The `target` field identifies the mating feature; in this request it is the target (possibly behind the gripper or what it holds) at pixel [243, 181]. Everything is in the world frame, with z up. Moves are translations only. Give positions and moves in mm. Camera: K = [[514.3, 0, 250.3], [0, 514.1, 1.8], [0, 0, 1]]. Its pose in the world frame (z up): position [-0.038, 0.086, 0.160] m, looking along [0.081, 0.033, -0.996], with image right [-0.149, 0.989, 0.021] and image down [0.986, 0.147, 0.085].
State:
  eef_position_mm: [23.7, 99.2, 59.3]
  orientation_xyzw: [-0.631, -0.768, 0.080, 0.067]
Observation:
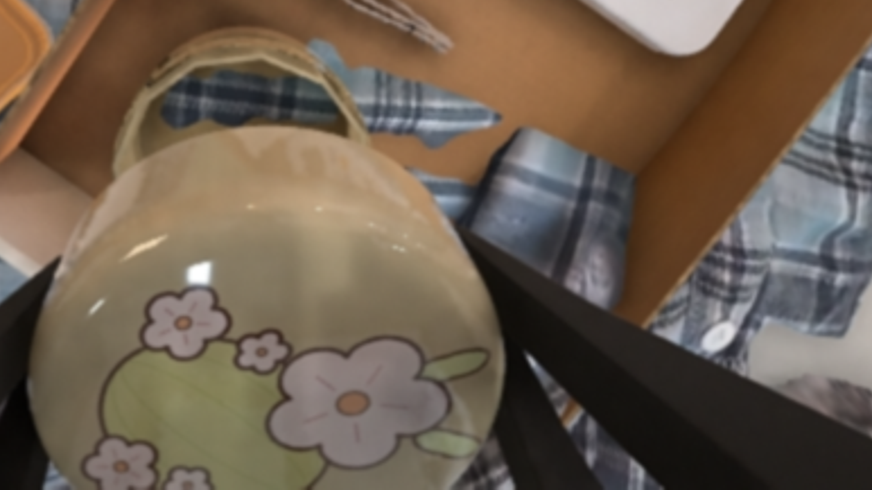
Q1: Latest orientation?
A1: [-0.631, -0.768, 0.080, 0.067]
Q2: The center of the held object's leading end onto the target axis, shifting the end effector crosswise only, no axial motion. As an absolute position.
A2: [18.9, 95.1, 59.3]
